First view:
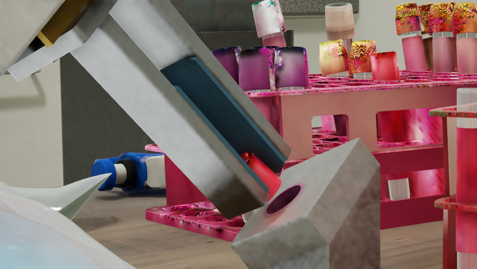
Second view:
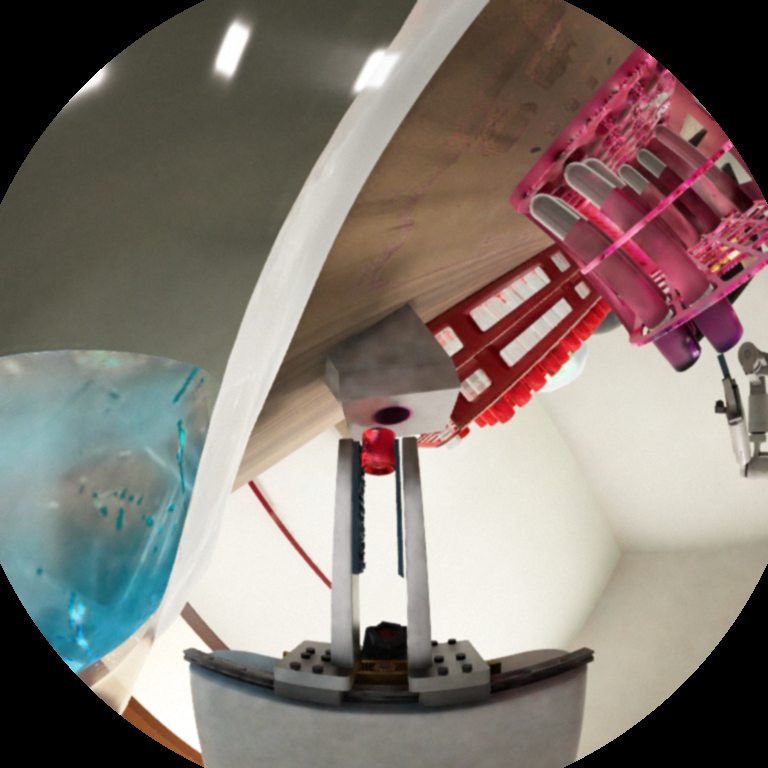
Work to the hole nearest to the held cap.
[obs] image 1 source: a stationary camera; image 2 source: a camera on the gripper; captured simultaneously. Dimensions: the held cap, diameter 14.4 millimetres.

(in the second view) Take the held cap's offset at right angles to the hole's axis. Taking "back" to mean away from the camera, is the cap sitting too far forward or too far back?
too far back

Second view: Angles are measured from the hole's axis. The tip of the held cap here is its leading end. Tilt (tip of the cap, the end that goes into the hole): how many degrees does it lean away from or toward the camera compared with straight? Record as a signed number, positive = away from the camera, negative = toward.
4.9°

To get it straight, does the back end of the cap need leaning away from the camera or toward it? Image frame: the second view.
Away from the camera

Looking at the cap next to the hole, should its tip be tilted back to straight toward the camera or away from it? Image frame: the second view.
Its tip should be tilted back toward the camera.

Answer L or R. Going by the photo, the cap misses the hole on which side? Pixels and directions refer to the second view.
L

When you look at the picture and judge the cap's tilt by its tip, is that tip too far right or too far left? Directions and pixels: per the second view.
The tip is too far right.

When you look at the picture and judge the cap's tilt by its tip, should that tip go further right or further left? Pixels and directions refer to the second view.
The tip should go further left.
